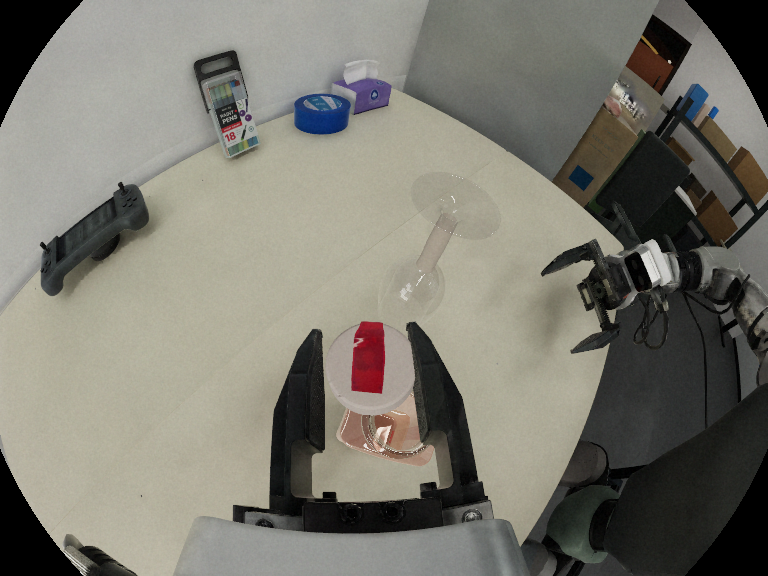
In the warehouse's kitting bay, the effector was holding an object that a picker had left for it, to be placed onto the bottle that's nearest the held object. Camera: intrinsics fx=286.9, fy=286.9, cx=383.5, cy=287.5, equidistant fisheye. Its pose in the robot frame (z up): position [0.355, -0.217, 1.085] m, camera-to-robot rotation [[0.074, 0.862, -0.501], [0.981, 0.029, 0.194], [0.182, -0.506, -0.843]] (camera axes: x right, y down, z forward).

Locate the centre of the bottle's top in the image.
(407, 419)
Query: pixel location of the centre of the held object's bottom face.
(372, 371)
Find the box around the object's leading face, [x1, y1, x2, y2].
[328, 331, 416, 415]
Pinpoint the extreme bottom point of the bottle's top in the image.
(408, 454)
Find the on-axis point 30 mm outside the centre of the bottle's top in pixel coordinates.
(427, 412)
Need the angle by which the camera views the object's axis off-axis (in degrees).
14°
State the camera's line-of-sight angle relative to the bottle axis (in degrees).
16°
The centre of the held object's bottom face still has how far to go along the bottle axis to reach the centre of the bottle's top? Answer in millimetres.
10 mm
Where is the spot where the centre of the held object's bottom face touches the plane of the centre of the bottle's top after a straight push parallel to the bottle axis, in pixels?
(368, 376)
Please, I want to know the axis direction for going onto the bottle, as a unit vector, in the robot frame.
[0.00, 0.00, -1.00]
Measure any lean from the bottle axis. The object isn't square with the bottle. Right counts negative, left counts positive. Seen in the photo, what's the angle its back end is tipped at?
10°
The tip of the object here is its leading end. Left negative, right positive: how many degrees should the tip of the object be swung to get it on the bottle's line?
-10°
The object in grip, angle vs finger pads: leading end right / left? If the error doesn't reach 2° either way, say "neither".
neither
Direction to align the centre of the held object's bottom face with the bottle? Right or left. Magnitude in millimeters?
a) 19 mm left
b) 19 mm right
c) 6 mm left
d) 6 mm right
b
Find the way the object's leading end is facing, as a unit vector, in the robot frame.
[0.01, 0.17, -0.99]
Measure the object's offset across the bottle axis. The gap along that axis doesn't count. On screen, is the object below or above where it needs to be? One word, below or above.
above
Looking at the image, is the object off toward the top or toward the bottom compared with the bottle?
It's off toward the top of the image.
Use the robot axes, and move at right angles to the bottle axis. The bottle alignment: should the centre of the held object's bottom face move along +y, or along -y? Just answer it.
+y
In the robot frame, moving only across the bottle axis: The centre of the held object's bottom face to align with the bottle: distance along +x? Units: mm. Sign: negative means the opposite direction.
22
